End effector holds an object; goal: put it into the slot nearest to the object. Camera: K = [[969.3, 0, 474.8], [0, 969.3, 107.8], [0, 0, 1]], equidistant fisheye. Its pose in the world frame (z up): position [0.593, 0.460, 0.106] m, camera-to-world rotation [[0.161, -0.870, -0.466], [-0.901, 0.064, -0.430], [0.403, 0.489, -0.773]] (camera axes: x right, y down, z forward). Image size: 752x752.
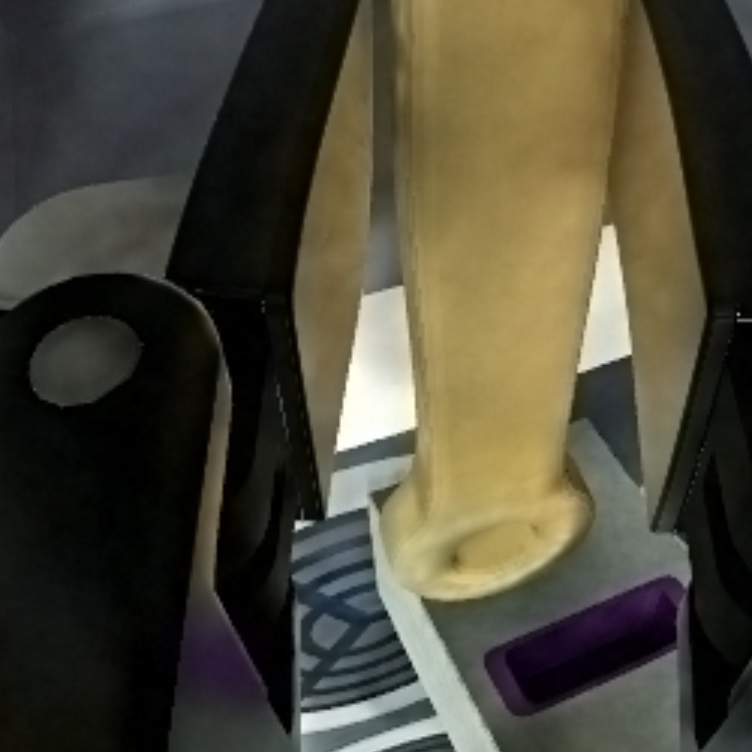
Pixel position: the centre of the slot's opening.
(598, 643)
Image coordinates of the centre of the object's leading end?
(485, 571)
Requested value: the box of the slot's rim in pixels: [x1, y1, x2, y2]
[499, 582, 694, 707]
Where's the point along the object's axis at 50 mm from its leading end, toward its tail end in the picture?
(494, 359)
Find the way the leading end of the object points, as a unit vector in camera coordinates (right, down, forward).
[-0.01, 0.83, 0.56]
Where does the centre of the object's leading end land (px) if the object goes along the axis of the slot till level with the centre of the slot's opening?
(482, 636)
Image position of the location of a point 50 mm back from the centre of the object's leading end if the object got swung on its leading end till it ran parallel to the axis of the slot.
(496, 345)
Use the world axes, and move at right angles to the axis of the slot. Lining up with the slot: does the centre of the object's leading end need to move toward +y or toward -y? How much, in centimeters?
-y, 1.69 cm
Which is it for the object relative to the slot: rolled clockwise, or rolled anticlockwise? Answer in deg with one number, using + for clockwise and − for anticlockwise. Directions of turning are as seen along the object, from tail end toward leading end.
7.0
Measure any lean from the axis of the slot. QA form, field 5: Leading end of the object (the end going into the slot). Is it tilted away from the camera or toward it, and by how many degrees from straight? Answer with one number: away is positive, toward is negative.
2.4°
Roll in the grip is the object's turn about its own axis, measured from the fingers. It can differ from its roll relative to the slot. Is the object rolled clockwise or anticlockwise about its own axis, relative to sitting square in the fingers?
anticlockwise
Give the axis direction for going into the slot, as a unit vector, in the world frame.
[-0.99, -0.16, 0.00]
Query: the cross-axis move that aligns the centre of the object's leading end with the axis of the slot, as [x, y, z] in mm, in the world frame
[2.7, -16.9, 9.5]
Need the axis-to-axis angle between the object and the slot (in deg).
2.4°
